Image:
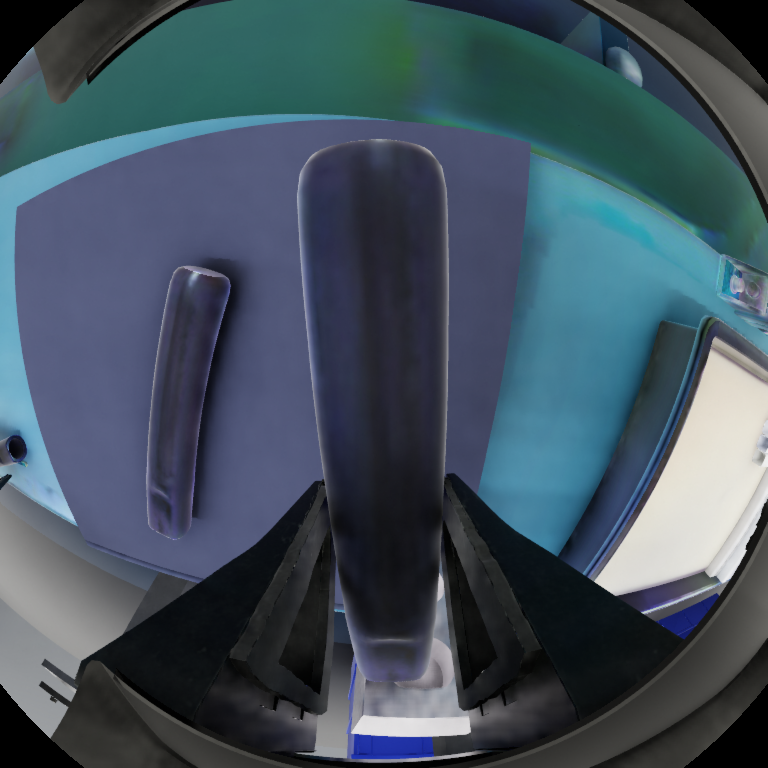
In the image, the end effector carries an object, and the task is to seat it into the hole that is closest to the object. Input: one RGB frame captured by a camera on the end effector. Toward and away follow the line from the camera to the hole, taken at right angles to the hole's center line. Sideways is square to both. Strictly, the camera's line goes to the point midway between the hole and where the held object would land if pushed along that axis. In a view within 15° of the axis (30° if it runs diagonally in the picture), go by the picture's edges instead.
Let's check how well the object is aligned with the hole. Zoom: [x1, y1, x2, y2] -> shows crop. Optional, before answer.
[190, 380, 550, 740]
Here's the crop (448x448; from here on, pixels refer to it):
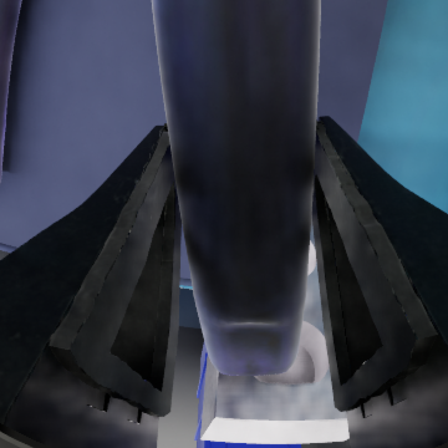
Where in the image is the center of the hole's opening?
[287, 352]
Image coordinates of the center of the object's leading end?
[253, 344]
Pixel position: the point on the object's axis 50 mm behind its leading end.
[249, 271]
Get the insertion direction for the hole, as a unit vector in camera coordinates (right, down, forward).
[-0.18, 0.93, 0.31]
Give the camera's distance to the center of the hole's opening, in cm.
17.9 cm
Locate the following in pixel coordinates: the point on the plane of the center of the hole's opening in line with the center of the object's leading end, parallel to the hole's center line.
[248, 352]
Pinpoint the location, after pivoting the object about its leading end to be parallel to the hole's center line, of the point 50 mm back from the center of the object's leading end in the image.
[289, 273]
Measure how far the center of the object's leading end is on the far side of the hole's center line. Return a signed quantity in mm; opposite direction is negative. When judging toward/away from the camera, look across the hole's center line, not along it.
-8.0
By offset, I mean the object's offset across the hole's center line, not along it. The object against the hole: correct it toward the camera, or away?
away
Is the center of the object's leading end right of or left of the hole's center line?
Left
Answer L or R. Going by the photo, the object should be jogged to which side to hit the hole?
R
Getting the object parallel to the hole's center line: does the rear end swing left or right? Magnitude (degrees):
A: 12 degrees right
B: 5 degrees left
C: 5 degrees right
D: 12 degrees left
A
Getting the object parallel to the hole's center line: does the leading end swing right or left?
Left
